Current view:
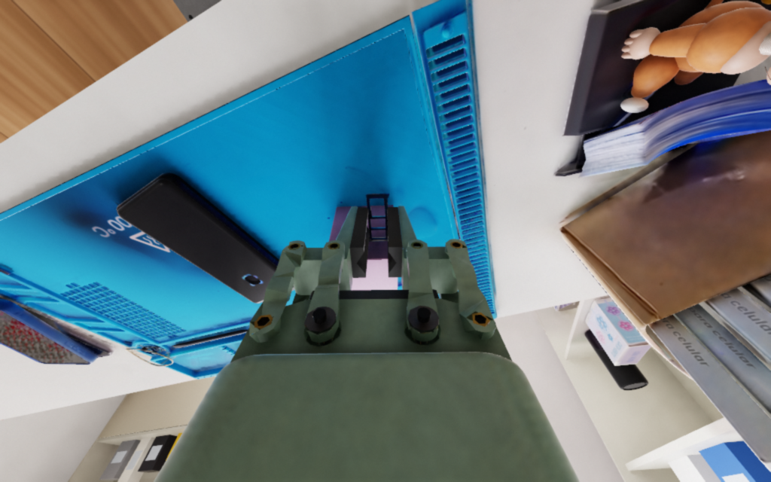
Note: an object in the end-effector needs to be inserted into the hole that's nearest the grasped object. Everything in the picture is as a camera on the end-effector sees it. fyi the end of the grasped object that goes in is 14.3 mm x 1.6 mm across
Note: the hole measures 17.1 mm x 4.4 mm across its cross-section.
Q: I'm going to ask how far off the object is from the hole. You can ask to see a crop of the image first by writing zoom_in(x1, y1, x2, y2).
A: zoom_in(310, 160, 410, 260)
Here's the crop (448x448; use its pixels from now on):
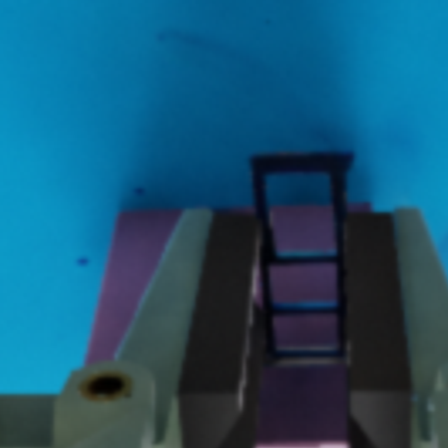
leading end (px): (307, 357)
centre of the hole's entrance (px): (309, 355)
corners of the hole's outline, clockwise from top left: (259, 349), (358, 345), (359, 362), (259, 366)
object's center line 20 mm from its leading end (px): (301, 255)
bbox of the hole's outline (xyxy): [259, 345, 359, 366]
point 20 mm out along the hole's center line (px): (303, 262)
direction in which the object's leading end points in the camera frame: [0.04, 0.80, 0.59]
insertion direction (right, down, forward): [0.03, 0.75, 0.67]
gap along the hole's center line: 2 mm
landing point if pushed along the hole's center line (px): (308, 364)
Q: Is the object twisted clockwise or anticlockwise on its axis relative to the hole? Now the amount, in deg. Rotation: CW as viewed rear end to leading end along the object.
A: 2° clockwise
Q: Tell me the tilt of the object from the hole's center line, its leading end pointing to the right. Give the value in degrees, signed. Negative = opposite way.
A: 0
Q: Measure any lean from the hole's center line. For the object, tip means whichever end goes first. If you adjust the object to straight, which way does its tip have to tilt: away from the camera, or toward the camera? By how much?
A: Away from the camera, 5 degrees
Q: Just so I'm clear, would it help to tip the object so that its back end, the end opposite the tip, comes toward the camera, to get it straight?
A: Yes
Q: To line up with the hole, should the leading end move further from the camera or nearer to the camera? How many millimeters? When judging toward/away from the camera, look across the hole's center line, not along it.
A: 2 mm further
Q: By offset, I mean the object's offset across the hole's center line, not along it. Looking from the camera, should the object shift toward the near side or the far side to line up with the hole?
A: Far side
